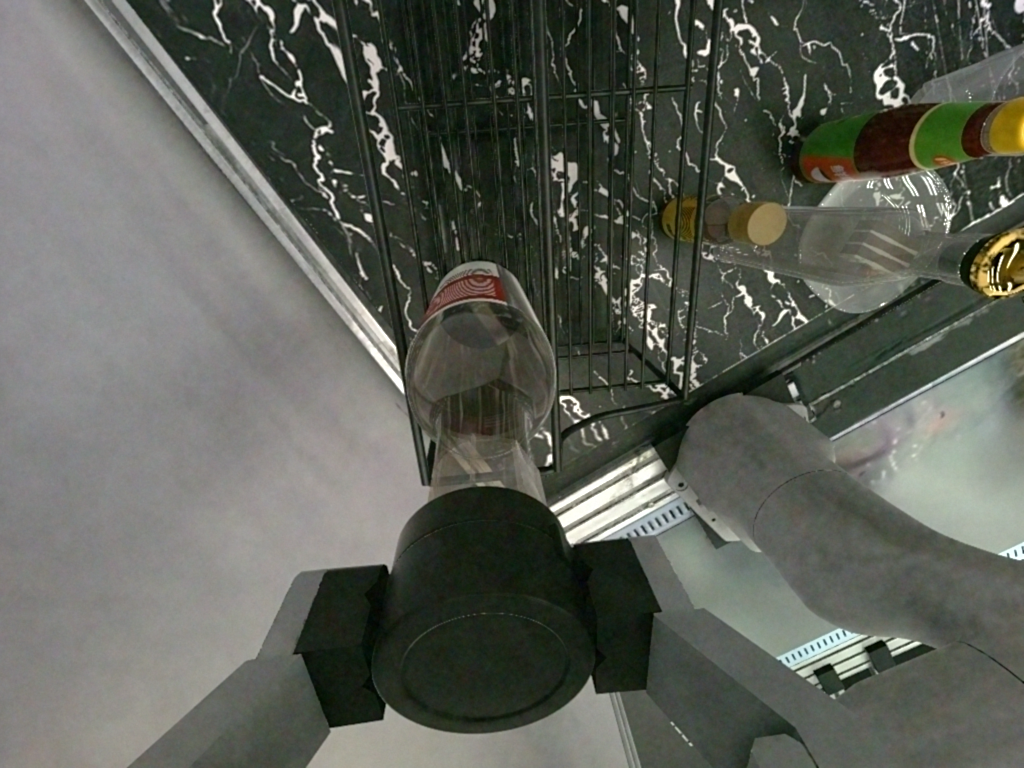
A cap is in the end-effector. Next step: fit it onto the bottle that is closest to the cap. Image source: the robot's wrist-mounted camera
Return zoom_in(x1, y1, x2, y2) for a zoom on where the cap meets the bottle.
zoom_in(250, 340, 660, 750)
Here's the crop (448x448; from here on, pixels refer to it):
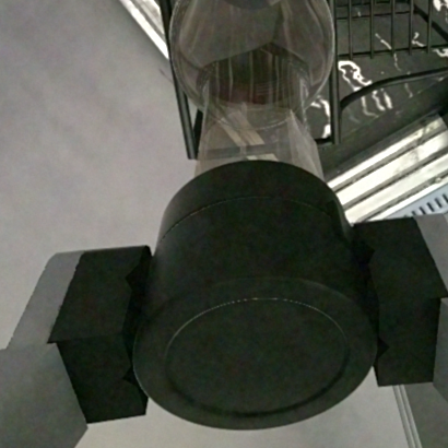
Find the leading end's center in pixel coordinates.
[254, 232]
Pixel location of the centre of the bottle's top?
[256, 210]
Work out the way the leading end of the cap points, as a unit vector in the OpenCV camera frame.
[-0.08, -0.42, 0.90]
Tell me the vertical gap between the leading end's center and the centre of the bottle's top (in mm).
11 mm
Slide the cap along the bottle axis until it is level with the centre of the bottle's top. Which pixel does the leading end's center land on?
[253, 192]
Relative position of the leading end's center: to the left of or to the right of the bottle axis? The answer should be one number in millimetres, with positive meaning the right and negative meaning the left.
-1
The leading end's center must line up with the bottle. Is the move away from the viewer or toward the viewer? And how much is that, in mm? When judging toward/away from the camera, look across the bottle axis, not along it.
Away, 5 mm
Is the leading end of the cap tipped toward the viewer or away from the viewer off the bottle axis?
Toward
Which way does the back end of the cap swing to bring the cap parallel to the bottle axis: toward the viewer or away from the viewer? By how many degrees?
Toward, 2 degrees
